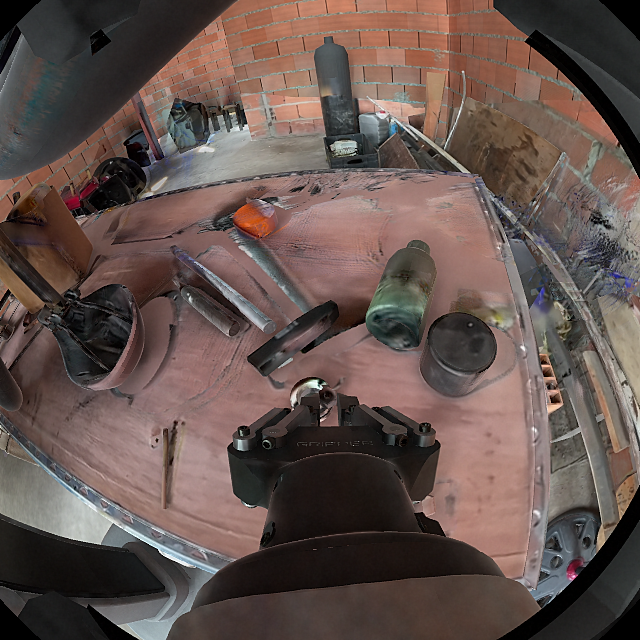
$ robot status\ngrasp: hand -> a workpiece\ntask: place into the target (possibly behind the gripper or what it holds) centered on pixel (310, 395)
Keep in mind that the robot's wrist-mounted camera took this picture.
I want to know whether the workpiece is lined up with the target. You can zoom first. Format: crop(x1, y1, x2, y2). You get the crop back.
crop(250, 340, 380, 470)
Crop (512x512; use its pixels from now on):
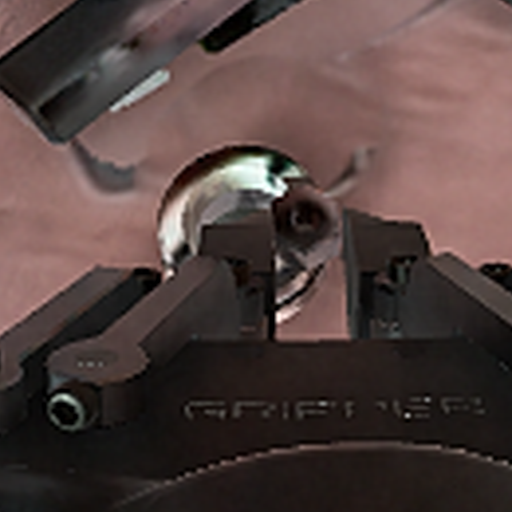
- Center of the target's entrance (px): (239, 218)
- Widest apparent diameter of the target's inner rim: 113 px
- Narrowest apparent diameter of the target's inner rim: 102 px
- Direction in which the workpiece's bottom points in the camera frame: [0.00, 0.66, 0.75]
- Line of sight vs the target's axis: 23°
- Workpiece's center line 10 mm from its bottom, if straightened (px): (299, 220)
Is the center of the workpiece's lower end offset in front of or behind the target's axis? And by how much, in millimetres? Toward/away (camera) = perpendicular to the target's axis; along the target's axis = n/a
In front, 16.6 mm
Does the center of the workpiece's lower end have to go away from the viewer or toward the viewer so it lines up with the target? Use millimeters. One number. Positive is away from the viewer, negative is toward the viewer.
+16.6
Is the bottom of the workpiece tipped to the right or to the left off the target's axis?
Left
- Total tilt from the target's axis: 9°
